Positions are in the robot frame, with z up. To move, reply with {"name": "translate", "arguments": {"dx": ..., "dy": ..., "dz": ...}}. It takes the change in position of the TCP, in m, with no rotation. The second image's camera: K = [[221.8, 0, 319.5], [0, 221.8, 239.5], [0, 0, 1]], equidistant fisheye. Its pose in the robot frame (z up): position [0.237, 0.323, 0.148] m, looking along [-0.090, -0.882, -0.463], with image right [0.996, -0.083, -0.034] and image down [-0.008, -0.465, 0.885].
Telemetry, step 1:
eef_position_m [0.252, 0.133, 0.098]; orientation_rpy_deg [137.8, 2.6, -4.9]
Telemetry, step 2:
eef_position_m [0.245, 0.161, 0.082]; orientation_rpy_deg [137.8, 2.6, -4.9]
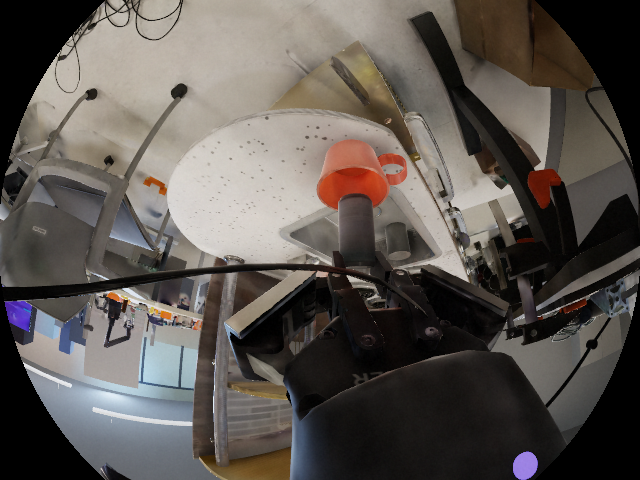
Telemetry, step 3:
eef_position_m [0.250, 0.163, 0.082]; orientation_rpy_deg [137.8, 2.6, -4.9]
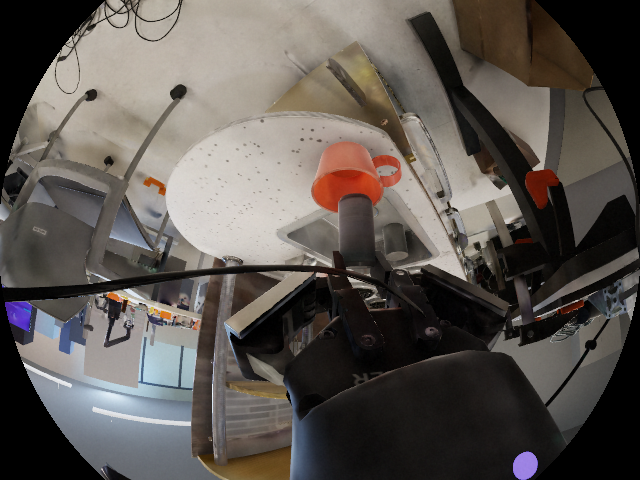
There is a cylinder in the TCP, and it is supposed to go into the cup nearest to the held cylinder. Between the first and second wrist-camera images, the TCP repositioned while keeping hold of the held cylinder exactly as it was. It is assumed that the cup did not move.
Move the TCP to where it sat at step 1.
{"name": "translate", "arguments": {"dx": 0.002, "dy": -0.030, "dz": 0.016}}

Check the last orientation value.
[137.8, 2.6, -4.9]
